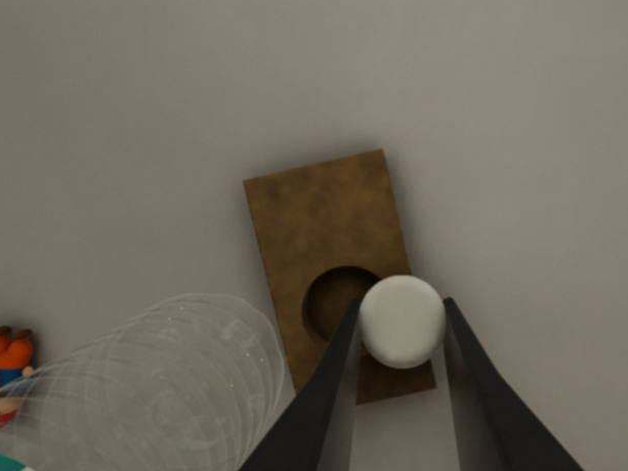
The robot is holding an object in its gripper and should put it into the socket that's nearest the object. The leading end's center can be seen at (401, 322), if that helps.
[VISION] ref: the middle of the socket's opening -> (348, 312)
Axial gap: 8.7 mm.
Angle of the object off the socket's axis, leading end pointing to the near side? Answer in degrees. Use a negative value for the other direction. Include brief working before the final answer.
Leading end at (401, 322)
10 mm back along its center line: (402, 318)
If it were straight, that would be at (402, 334)
The difference has a component of 14.0 px to the near side
At about 3.14 px/mm, that's 14.0 / 3.14 = 4.5 mm
Its back end leans asin(4.5 / 10) = 27° that way, so its leading end points to the far side
Answer: -27

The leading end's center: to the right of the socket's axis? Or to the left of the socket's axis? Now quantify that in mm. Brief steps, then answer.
Leading end at (401, 322), socket at (348, 312)
Gap along the axis ≈ 8.7 mm
Pushed straight in, it lands at (401, 313)
Its miss has a component of 52.6 px right
Scale that way ≈ 2.76 px/mm
Offset = 52.6 / 2.76 = 19.1 mm
Answer: Right, 19.1 mm

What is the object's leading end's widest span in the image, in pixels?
88 px

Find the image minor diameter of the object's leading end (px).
84 px

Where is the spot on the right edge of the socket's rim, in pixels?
(394, 319)

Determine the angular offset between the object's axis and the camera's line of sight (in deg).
6 degrees

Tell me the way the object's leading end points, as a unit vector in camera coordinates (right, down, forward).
[0.01, 0.40, 0.92]

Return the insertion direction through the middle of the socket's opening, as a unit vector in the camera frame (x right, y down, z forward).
[0.01, -0.06, 1.00]

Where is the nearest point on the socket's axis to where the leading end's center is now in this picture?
(345, 321)
